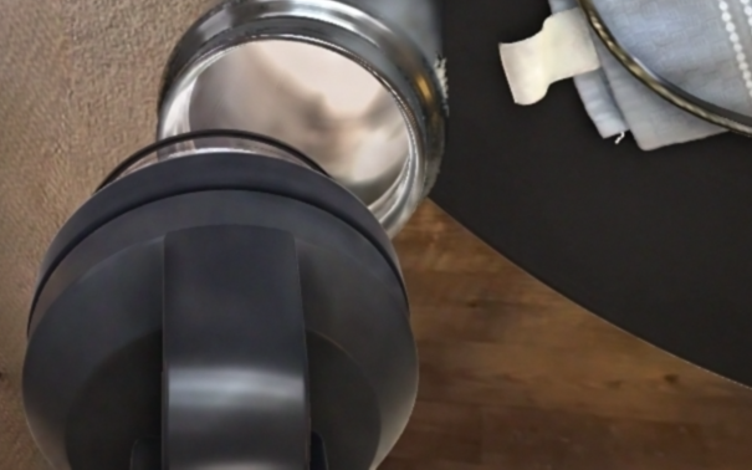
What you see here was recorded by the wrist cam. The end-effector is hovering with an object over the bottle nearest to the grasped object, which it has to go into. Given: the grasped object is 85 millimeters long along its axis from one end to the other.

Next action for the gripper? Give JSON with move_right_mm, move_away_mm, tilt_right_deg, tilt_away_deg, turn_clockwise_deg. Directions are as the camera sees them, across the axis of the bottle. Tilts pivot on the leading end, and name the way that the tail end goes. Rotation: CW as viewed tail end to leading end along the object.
{"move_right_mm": 8.1, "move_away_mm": -11.1, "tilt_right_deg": -14, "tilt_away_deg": 6, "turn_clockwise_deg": 0}
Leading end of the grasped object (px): (217, 251)
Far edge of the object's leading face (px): (183, 357)
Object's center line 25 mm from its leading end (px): (220, 321)
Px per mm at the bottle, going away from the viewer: 3.2
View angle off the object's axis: 35°
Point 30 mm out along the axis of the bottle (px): (263, 224)
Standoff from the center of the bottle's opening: 31 mm
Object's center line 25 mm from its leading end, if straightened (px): (189, 321)
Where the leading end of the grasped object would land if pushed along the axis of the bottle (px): (245, 182)
